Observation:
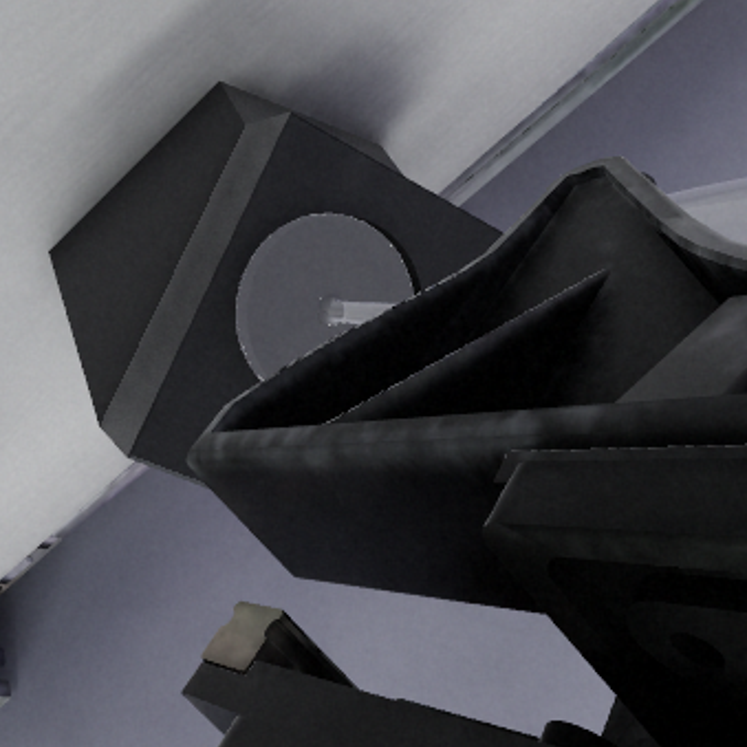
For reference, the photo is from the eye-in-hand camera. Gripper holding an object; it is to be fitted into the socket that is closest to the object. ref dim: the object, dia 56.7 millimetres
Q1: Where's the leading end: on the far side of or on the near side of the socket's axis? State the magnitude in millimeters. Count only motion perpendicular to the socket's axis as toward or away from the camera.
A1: Near side, 5.2 mm
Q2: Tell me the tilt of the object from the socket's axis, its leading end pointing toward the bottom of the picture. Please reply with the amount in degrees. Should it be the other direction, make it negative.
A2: +3
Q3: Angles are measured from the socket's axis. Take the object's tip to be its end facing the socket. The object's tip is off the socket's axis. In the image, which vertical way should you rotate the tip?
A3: Up
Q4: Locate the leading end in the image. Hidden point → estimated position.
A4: [327, 309]
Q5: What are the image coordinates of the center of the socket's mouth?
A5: [338, 310]
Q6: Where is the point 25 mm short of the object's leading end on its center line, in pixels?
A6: [363, 313]
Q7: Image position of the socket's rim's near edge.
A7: [249, 291]
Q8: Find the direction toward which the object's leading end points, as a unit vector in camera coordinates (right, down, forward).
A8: [-0.43, 0.10, 0.90]
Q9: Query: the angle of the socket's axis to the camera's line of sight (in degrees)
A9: 24°
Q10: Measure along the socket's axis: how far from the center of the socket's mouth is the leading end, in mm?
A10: 3.8 mm
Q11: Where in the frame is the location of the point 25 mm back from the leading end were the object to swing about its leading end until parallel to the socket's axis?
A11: [363, 317]
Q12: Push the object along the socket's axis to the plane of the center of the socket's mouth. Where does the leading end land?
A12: [322, 308]
